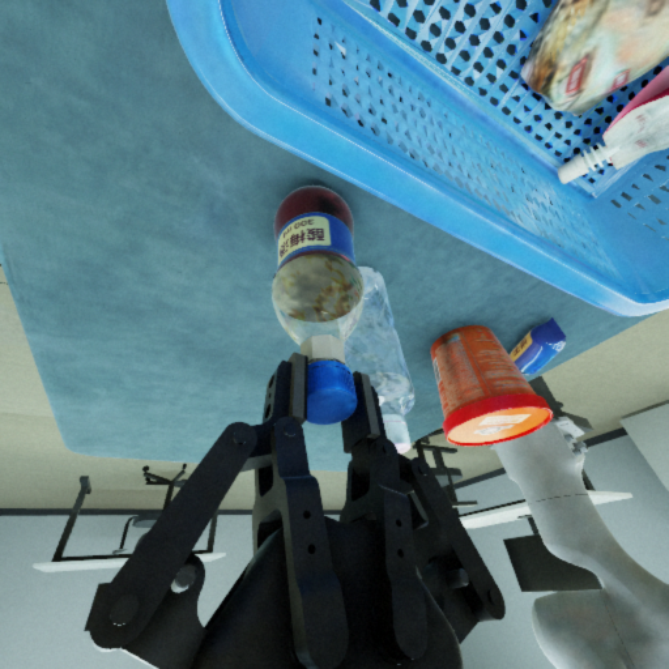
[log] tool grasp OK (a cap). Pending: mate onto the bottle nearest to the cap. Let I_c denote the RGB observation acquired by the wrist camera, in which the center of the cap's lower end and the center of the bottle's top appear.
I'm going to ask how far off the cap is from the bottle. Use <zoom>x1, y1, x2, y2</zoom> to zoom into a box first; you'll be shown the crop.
<zoom>240, 320, 380, 460</zoom>
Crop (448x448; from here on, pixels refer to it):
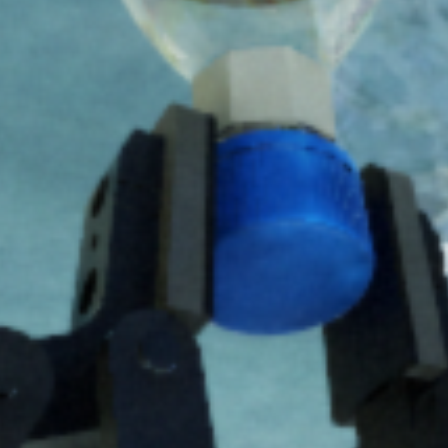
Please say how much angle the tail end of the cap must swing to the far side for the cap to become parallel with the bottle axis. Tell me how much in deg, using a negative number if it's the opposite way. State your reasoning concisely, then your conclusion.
If it were straight, the cap would be seen about 60° from end-on
It's seen about 49° from end-on
Its tail end leans 60 - 49 = 11° to the near side, so its leading end points to the far side
So: 11
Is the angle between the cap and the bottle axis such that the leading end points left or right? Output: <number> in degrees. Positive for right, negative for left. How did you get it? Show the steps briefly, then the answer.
Leading end at (268, 194)
10 mm back along its center line: (274, 242)
If it were straight, that would be at (272, 249)
The difference has a component of 2.4 px right
At about 6.34 px/mm, that's 2.4 / 6.34 = 0.4 mm
Its tail end leans asin(0.4 / 10) = 2° that way, so its leading end points left
So: -2
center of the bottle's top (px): (266, 160)
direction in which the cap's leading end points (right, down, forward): [-0.11, -0.64, 0.76]
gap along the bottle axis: 5.3 mm
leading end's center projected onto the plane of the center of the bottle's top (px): (266, 166)
